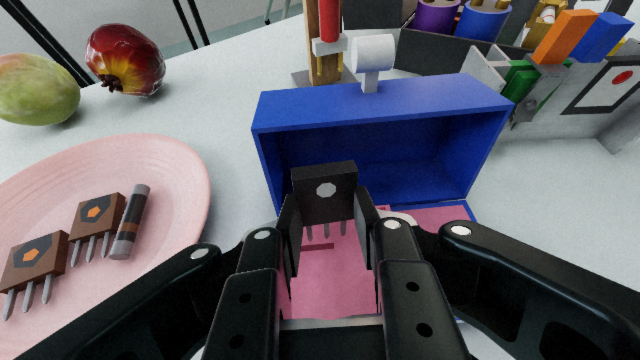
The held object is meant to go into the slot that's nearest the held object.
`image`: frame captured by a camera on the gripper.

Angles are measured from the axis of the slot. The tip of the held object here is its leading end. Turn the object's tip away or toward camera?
away
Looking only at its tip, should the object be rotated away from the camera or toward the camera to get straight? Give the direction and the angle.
Away from the camera, 11°
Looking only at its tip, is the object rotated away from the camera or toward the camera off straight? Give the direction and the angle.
Toward the camera, 11°
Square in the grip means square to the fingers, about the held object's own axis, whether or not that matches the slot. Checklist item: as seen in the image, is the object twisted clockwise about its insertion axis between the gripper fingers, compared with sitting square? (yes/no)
No
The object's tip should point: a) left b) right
b
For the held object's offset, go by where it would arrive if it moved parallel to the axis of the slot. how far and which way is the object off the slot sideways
7.7 mm right
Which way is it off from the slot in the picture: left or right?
Right
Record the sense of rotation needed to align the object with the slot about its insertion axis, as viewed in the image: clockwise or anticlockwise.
clockwise
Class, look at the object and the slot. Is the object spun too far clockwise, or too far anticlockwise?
anticlockwise
